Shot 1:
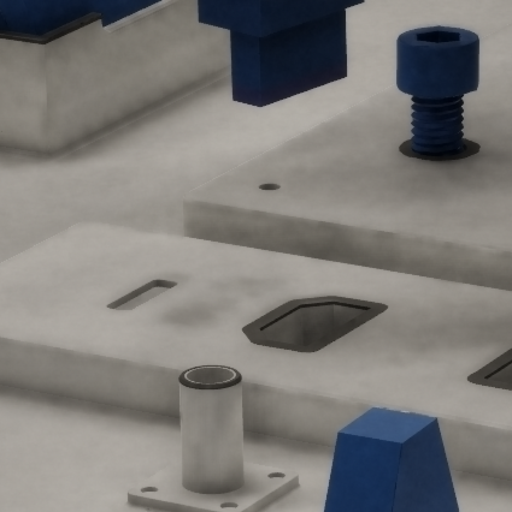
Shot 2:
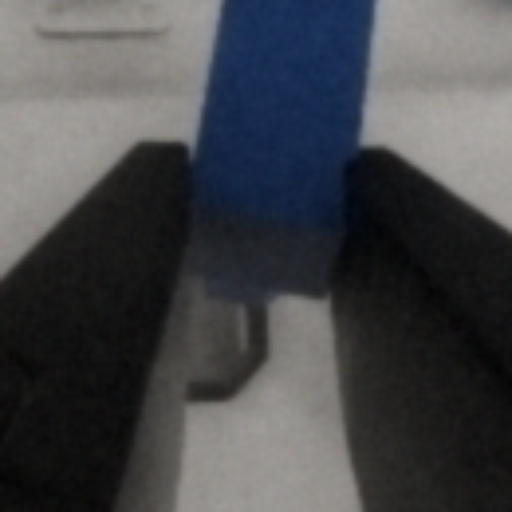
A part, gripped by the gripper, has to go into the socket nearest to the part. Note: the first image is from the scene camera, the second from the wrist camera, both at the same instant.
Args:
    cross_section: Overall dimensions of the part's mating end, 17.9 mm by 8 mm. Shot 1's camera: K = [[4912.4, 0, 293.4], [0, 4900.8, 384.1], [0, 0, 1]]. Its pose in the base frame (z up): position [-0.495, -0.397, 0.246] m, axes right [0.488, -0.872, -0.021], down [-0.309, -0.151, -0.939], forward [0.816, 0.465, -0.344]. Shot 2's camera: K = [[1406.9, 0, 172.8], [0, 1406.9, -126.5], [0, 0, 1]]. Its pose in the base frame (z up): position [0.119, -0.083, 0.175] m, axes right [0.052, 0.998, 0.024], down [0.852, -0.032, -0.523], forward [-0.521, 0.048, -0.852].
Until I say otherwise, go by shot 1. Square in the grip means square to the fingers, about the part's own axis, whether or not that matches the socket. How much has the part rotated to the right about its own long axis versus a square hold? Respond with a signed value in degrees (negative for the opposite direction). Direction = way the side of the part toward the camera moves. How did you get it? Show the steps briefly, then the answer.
Across its lower end, its midline runs from (263, 82) to (304, 92)
Square in the fingers, that would run from (260, 83) to (307, 91)
So it's rolled about 10° to the left
So: -10

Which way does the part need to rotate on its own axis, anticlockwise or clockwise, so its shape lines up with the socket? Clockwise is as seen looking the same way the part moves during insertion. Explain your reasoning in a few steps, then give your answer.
Across its lower end, its midline runs from (263, 82) to (304, 92)
Matched to the socket, that would run from (259, 83) to (308, 91)
So it's rolled about 14° clockwise
So: anticlockwise

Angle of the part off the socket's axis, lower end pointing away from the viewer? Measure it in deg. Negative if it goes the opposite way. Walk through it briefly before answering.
If it were straight, the part would be seen about 73° from end-on
It's seen about 72° from end-on
Its rear end leans 73 - 72 = 1° toward the viewer, so its lower end points away from the viewer
So: 1

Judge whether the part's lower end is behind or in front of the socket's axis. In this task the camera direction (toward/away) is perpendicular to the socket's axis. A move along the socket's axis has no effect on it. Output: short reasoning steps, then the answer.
Shot 1: lower end at (283, 87), socket at (309, 321)
Shot 2: lower end at (263, 209), socket at (201, 294)
Let g be the gap along the axis, d the offset away from shot 1's camera, and s the offset to the right in shot 1
s ≈ -2.9 mm
In shot 1 it looks 33.0 mm out along the axis: 0.94 g + 0.33 d = 33.0
In shot 2 it looks 8.3 mm out along the axis: 0.26 g - 0.72 d - 0.65 s = 8.3
Solving: g = 33.9 mm, d = 3.3 mm
So: behind
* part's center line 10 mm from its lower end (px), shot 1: (282, 19)
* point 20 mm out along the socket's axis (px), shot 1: (306, 187)
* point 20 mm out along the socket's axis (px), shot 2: (210, 241)
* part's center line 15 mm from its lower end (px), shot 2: (275, 147)
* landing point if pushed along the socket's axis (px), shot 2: (239, 306)
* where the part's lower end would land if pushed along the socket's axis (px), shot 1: (288, 314)
